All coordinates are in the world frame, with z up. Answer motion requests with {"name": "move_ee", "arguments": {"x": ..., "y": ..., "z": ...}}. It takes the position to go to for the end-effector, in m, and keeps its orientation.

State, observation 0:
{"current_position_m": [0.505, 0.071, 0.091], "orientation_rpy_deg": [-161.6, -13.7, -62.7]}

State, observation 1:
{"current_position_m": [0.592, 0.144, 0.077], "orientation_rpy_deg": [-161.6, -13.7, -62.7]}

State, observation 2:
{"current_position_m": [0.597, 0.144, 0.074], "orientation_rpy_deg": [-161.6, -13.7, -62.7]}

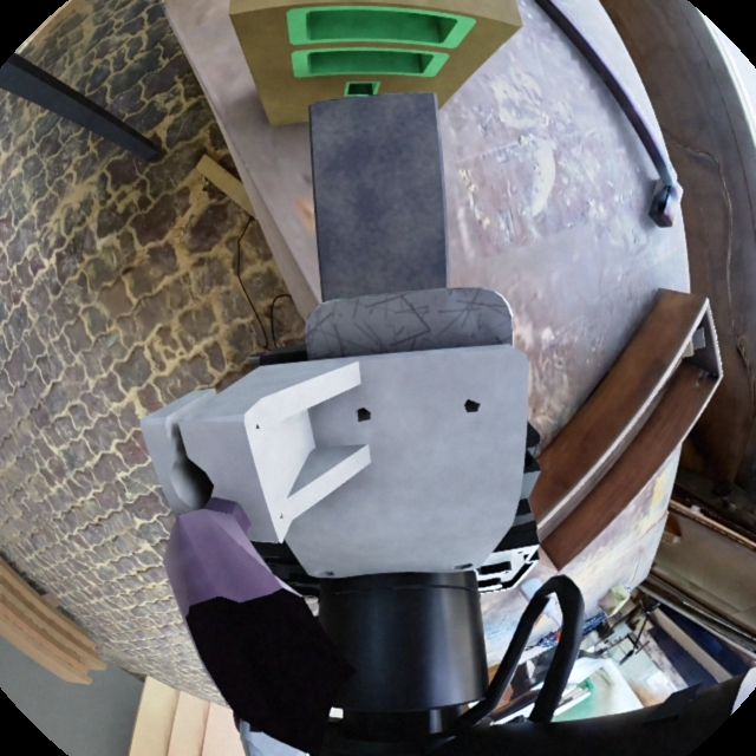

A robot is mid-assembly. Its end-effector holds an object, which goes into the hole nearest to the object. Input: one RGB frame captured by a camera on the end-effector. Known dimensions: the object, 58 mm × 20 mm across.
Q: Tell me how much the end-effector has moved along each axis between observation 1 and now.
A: [0.005, 0.000, -0.003]

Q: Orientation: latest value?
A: [-161.6, -13.7, -62.7]

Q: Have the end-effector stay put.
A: {"name": "move_ee", "arguments": {"x": 0.597, "y": 0.144, "z": 0.074}}
